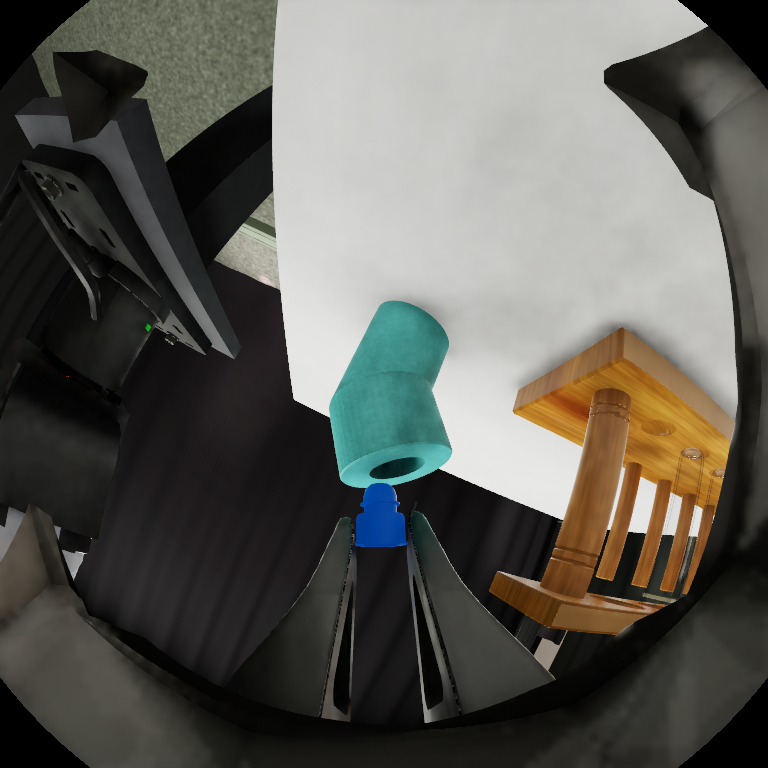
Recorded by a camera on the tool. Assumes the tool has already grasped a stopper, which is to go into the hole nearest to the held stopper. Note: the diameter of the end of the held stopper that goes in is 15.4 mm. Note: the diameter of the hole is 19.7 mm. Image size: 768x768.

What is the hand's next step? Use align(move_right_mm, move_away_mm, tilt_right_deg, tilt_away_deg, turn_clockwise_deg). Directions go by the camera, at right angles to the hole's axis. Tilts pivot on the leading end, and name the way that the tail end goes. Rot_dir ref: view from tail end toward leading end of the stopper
align(7.1, 3.1, 11, -1, 0)
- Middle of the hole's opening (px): x=397, y=468
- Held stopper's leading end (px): x=379, y=485
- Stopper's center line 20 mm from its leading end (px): x=381, y=545
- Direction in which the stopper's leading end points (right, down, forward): [-0.02, -0.85, 0.53]
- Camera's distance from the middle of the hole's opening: 11.6 cm
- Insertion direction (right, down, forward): [-0.21, -0.81, 0.54]
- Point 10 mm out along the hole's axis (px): x=404, y=496
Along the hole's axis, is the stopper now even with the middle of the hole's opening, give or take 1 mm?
No
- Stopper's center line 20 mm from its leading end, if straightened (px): x=393, y=543
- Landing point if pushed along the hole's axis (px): x=376, y=470
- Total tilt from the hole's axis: 11°
